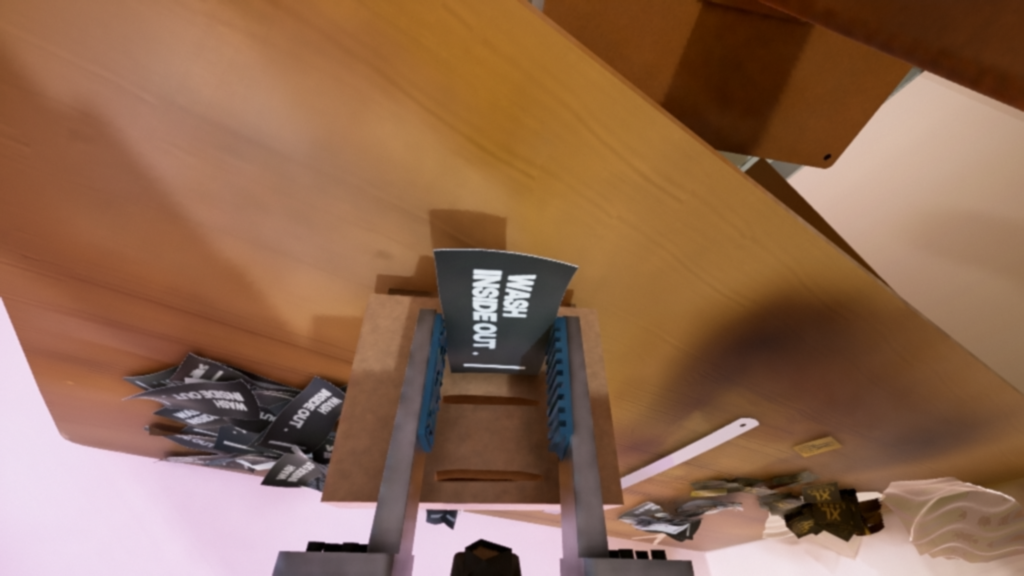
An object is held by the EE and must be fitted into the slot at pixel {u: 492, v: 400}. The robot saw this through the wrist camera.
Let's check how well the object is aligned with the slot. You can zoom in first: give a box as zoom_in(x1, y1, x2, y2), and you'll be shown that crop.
zoom_in(370, 230, 610, 470)
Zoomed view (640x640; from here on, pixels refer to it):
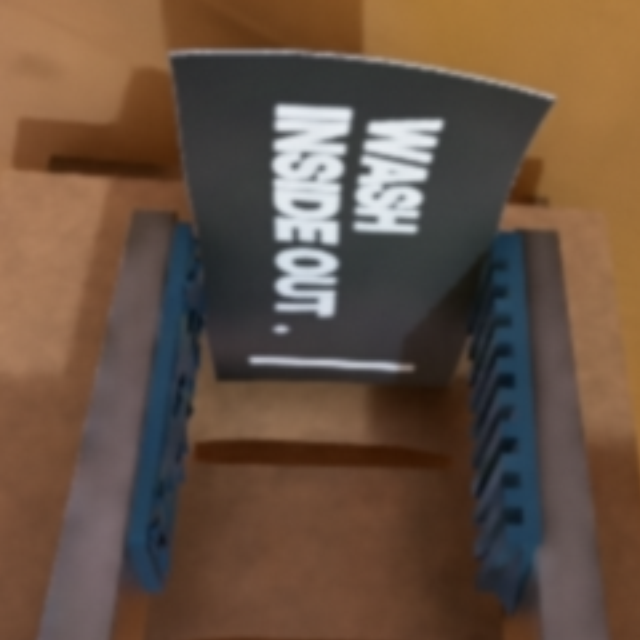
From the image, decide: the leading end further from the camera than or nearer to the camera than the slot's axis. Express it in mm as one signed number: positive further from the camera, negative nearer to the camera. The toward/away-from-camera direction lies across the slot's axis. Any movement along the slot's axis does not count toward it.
11.4
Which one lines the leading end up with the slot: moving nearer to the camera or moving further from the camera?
Nearer
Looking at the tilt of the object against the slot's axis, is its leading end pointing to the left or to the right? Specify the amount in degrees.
Right, 3.7°
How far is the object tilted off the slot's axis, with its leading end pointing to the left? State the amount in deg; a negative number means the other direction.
-3.7
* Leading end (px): [333, 382]
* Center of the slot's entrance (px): [326, 453]
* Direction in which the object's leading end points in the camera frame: [-0.07, 0.56, 0.83]
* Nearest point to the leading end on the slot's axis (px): [327, 449]
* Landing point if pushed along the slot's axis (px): [332, 386]
